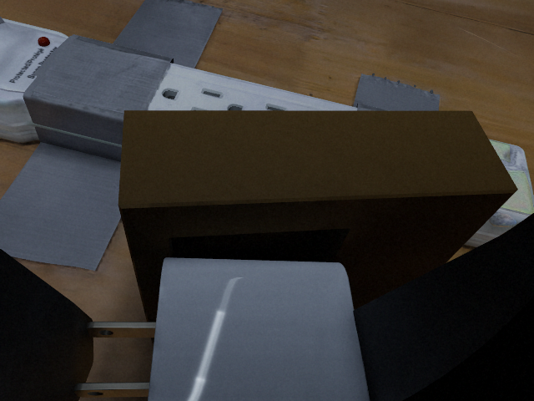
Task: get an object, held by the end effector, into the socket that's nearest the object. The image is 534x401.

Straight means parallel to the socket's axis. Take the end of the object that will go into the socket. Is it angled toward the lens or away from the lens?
Away from the lens

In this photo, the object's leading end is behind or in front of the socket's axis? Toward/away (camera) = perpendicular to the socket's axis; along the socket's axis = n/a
Behind

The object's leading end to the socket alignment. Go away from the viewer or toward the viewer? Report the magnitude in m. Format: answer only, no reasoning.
0.0021 m toward

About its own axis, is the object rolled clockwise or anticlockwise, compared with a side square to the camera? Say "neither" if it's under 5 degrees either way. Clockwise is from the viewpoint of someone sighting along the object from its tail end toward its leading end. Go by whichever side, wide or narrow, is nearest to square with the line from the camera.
Clockwise

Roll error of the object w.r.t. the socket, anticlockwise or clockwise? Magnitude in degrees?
1 degree clockwise

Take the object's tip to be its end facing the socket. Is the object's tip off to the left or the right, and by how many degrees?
The right, 5°

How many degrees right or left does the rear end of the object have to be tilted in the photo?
5° right.

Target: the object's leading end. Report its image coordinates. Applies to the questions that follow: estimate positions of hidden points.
(249, 274)

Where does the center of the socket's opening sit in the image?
(256, 261)

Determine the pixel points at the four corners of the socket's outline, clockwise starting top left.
(168, 237), (350, 228), (323, 279), (173, 291)

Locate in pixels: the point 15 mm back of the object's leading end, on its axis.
(251, 332)

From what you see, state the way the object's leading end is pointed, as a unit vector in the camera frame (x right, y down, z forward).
[-0.05, -0.80, 0.59]

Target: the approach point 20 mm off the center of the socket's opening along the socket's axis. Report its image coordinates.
(267, 340)

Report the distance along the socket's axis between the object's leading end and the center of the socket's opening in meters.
0.0021 m

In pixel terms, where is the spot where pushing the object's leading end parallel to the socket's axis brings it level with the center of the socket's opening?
(248, 266)

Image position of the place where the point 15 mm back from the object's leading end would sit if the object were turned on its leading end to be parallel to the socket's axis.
(257, 332)
